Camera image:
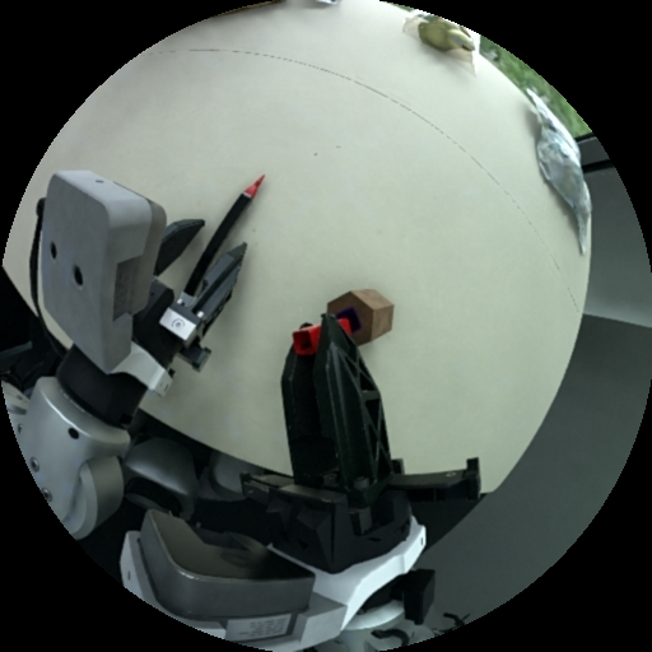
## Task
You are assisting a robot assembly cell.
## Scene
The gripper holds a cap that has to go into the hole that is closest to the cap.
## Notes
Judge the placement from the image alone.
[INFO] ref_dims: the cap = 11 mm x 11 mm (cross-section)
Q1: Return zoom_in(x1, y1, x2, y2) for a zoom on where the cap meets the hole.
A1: zoom_in(280, 260, 410, 390)
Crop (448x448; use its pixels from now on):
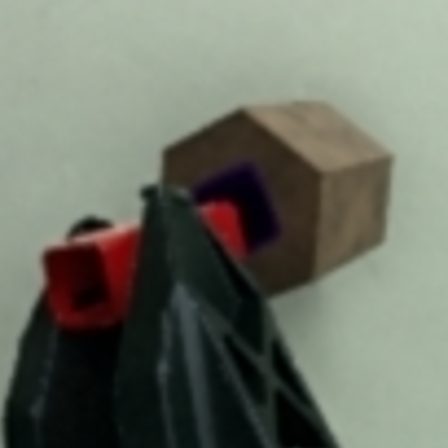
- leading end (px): (216, 235)
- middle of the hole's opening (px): (234, 213)
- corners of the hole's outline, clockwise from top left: (192, 192), (249, 164), (278, 234), (219, 259)
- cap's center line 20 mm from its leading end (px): (145, 260)
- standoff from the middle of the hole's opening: 7.2 mm
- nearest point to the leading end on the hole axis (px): (212, 219)
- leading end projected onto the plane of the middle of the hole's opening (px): (237, 228)
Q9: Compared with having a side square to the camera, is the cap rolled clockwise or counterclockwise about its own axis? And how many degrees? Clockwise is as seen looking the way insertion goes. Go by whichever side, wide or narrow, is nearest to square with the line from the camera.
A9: 10 deg clockwise
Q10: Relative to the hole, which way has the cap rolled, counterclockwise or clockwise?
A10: clockwise
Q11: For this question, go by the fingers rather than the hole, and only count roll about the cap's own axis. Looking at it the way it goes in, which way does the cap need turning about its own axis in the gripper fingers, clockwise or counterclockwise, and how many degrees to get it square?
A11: 13° counterclockwise
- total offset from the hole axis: 2.6 mm
